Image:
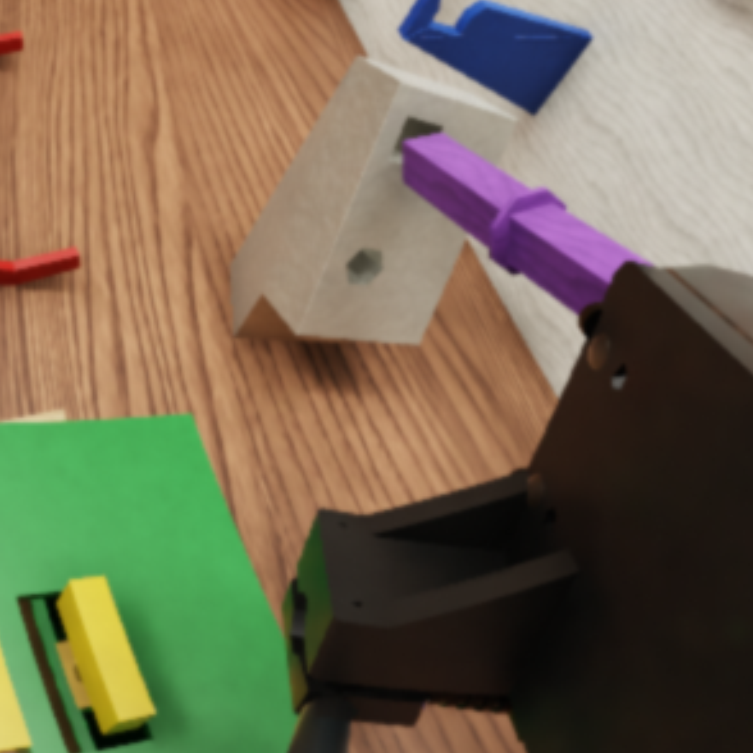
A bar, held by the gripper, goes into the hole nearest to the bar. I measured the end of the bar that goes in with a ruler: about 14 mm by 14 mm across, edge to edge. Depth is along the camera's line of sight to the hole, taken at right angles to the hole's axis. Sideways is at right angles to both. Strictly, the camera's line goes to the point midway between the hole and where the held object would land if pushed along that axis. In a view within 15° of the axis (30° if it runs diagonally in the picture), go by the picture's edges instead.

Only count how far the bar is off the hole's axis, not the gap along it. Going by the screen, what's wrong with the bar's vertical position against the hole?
It's low
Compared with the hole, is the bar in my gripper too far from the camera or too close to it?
It's too close to the camera.
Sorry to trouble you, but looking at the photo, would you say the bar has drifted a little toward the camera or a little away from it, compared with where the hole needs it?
toward
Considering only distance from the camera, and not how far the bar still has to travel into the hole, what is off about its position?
It is too close to the camera
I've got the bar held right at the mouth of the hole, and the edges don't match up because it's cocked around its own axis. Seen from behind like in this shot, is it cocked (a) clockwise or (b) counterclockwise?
b
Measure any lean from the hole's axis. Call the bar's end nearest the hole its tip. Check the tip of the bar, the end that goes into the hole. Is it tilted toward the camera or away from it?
Away from it
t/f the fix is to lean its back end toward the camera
false
